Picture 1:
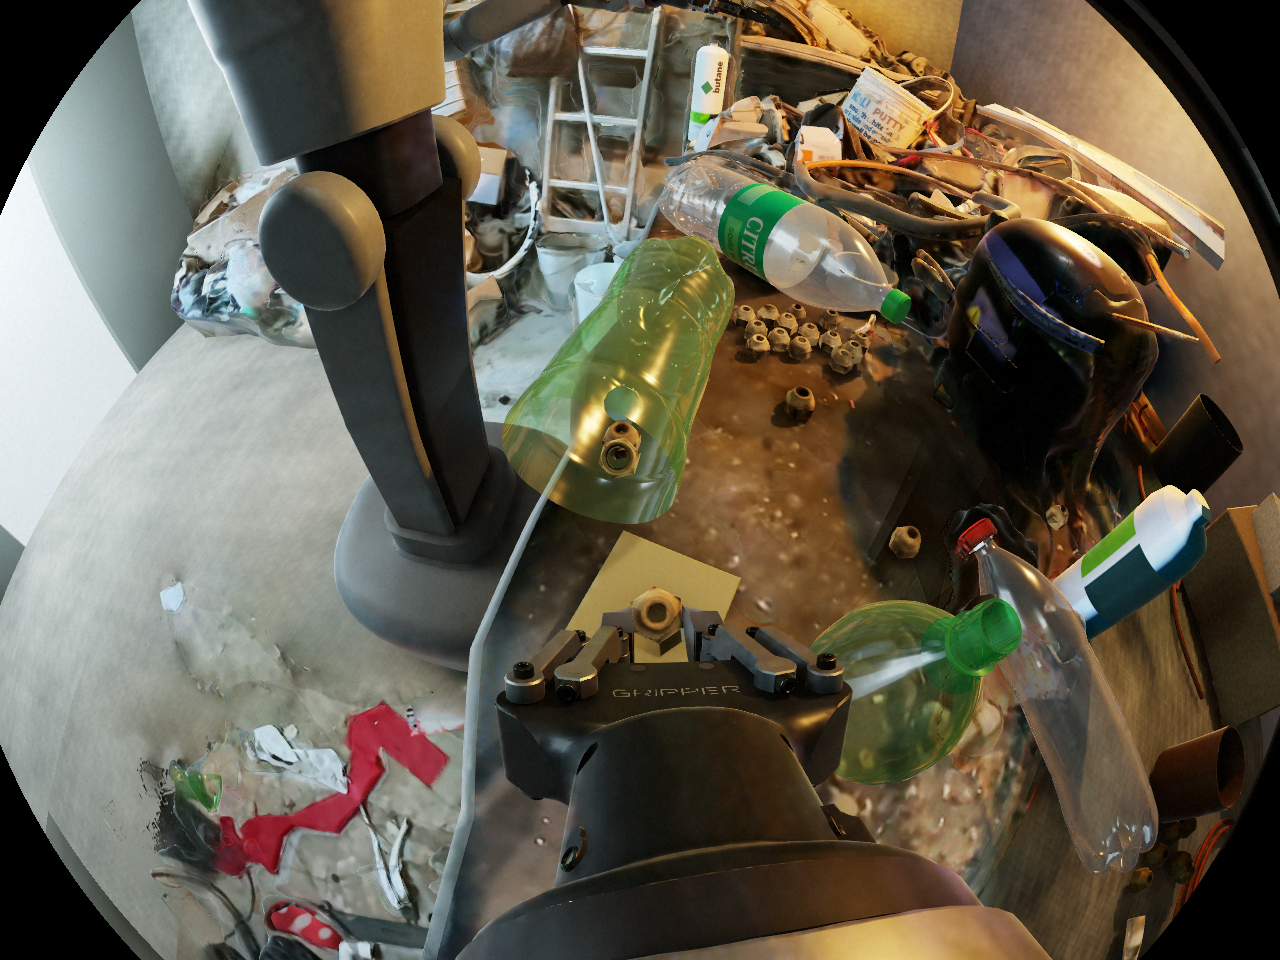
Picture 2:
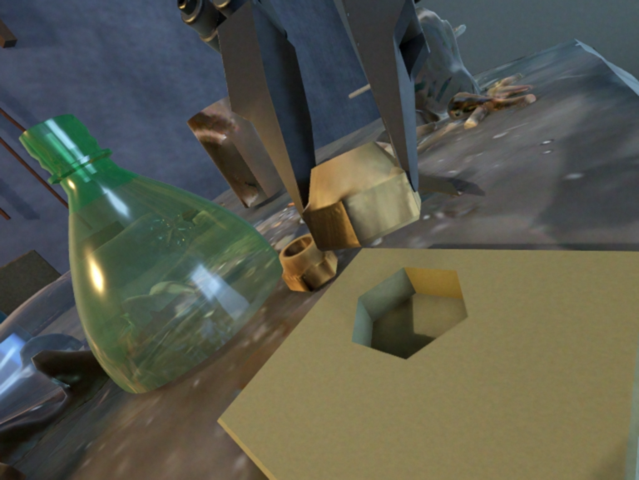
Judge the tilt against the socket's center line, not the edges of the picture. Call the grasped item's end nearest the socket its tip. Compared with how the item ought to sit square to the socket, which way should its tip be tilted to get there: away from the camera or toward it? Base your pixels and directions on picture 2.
Away from the camera
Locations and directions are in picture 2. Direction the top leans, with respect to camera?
Away from the camera.
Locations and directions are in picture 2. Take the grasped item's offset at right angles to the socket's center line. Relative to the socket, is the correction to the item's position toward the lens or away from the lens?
Toward the lens
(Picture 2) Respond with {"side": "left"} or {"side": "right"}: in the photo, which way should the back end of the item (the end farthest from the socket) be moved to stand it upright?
{"side": "left"}
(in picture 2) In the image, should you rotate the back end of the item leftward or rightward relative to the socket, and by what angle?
Leftward, 5°
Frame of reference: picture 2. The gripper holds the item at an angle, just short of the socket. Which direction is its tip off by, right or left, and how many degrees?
Left, 5 degrees
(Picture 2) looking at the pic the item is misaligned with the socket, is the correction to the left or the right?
to the left
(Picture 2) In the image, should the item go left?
Yes
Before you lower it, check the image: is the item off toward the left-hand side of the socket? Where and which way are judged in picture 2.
No
